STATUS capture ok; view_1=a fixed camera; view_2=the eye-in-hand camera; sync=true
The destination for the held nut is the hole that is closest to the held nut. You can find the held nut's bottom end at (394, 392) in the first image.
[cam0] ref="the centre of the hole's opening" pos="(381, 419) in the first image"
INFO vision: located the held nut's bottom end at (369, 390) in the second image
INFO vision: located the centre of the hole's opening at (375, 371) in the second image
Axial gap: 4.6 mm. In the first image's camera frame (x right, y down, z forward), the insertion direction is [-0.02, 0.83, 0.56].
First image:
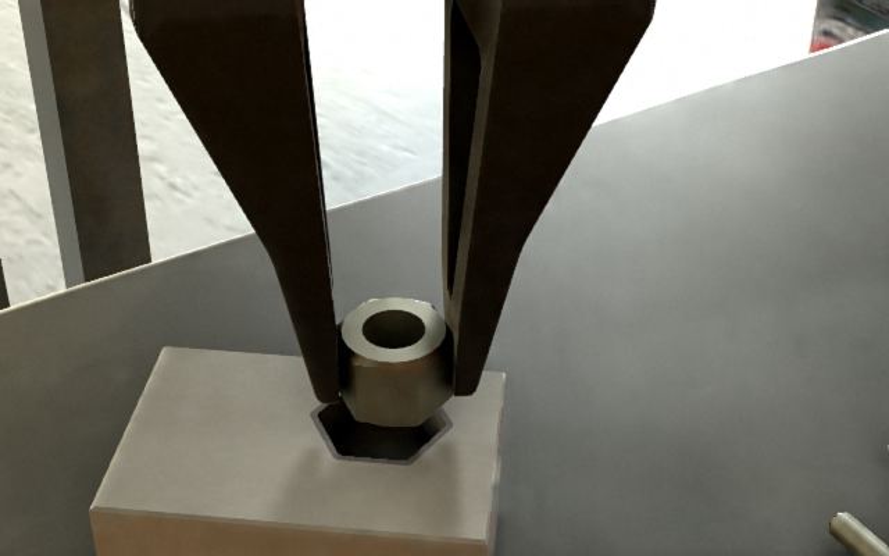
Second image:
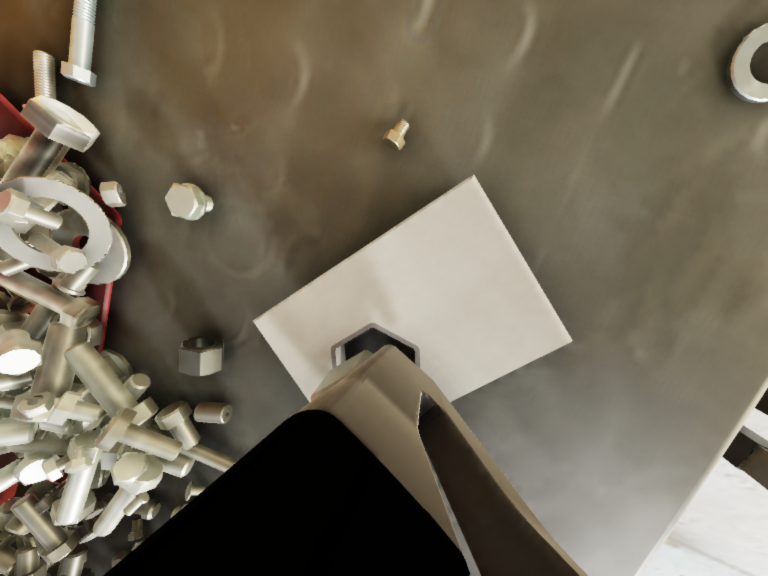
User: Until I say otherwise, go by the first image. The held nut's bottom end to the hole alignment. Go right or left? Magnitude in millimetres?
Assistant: 2.2 mm left
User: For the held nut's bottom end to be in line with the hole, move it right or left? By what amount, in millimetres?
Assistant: 2.2 mm left
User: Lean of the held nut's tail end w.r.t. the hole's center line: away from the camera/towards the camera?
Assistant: towards
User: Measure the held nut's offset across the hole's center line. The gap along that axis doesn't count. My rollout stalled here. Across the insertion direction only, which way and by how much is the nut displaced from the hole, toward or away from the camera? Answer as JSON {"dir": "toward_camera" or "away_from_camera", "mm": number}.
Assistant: {"dir": "away_from_camera", "mm": 1.4}
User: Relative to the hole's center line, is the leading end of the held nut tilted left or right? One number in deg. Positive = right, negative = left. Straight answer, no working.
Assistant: +1
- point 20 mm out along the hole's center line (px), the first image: (380, 321)
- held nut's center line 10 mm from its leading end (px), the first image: (394, 345)
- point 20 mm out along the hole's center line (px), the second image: (357, 421)
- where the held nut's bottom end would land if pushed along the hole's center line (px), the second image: (372, 380)
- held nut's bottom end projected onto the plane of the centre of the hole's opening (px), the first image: (394, 414)
